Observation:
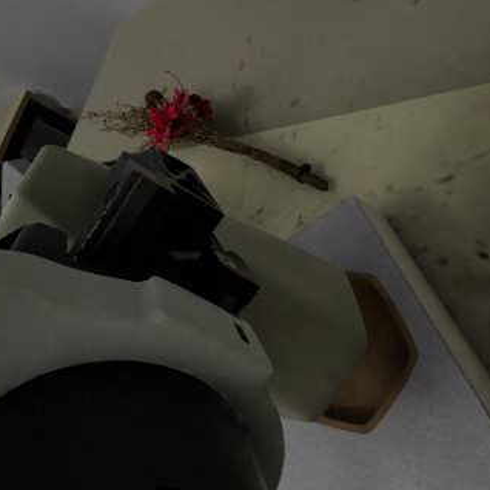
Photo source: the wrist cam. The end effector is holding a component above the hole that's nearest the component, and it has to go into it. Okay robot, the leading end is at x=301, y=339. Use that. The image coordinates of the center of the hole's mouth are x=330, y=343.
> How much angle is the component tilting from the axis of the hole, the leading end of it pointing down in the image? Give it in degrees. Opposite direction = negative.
7
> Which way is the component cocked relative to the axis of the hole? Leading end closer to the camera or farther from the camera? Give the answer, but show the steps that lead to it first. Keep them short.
Leading end at x=301, y=339
50 mm back along its center line: x=214, y=291
If it were straight, that would be at x=227, y=311
The difference has a component of 22.2 px farther from the camera
At about 1.69 px/mm, that's 22.2 / 1.69 = 13.1 mm
Its rear end leans asin(13.1 / 50) = 15° that way, so its leading end points closer to the camera
Answer: Closer
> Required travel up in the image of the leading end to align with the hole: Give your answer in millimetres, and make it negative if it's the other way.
3.5
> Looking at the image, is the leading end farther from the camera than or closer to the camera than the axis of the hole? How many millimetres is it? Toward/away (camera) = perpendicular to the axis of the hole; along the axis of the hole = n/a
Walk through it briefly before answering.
Leading end at x=301, y=339, hole at x=330, y=343
Gap along the axis ≈ 35.9 mm
Pushed straight in, it lands at x=343, y=355
Its miss has a component of 15.8 px closer to the camera
Scale that way ≈ 1.88 px/mm
Offset = 15.8 / 1.88 = 8.4 mm
Answer: Closer, 8.4 mm
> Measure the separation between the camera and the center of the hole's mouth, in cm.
24.9 cm
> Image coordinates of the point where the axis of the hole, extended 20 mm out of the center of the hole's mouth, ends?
x=308, y=334
